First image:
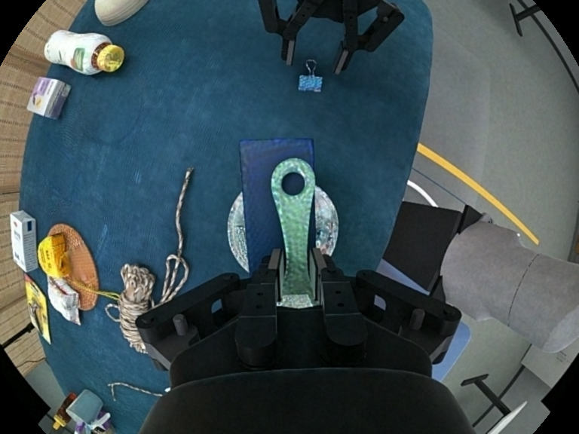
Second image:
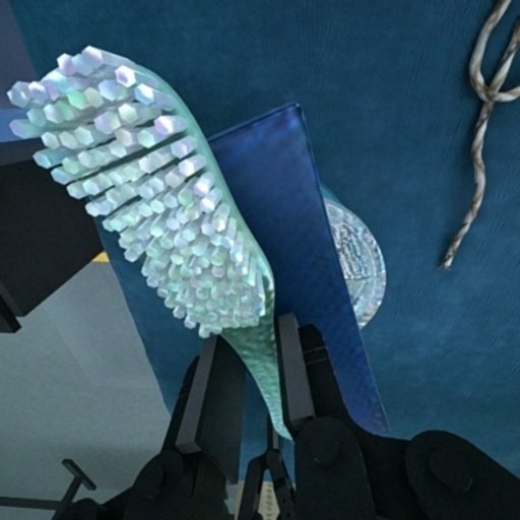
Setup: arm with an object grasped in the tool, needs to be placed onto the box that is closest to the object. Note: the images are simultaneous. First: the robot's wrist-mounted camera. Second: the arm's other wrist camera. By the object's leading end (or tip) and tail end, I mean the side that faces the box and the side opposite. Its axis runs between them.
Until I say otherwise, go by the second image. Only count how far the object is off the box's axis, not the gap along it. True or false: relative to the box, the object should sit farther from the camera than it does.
True
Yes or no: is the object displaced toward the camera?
Yes
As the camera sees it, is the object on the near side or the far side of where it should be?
the near side
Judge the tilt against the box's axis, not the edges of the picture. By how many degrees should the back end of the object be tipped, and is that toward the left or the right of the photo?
2°, toward the left.
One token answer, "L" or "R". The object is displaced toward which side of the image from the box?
L
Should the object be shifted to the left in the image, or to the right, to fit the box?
It should be shifted to the right.
